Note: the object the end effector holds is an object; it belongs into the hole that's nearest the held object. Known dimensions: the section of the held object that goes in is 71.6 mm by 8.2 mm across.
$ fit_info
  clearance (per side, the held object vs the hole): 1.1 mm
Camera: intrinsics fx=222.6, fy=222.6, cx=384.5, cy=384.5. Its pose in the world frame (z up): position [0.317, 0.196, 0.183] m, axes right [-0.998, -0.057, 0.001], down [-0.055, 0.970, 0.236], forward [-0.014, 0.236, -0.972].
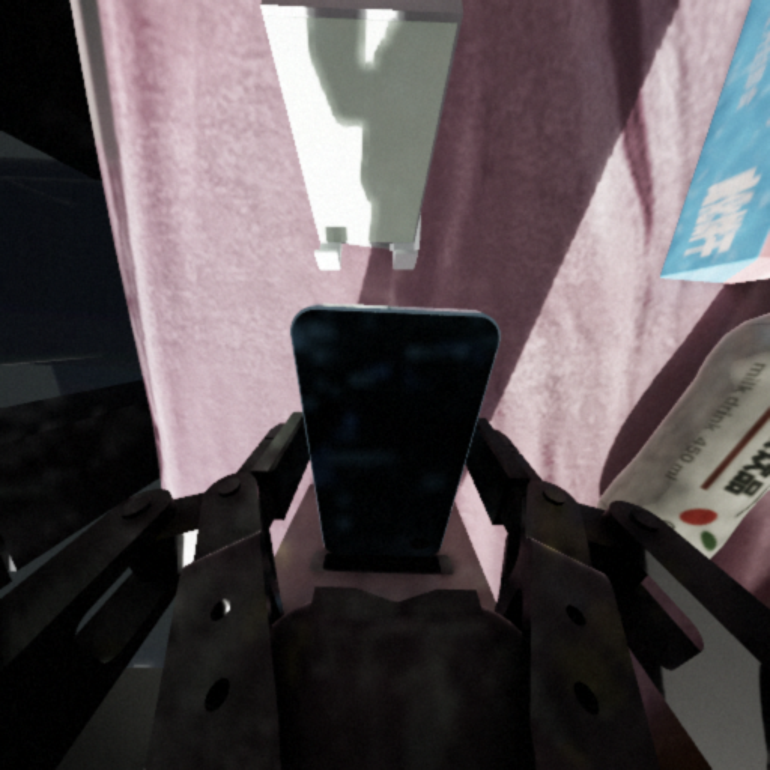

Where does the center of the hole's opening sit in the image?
[382, 562]

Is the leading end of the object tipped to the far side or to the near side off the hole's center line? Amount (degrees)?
Far side, 14°

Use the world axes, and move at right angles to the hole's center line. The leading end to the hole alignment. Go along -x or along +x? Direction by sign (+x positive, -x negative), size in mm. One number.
0

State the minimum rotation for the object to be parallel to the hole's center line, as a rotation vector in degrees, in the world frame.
[14, 0, 0]

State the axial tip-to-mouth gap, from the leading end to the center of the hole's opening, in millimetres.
8 mm

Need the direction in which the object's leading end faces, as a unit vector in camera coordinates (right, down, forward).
[-0.04, 0.89, 0.46]

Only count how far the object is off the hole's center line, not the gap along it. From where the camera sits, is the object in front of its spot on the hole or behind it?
behind

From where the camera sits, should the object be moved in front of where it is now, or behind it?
in front

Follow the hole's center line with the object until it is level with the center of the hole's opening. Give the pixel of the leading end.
[381, 559]

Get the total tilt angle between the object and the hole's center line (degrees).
14°
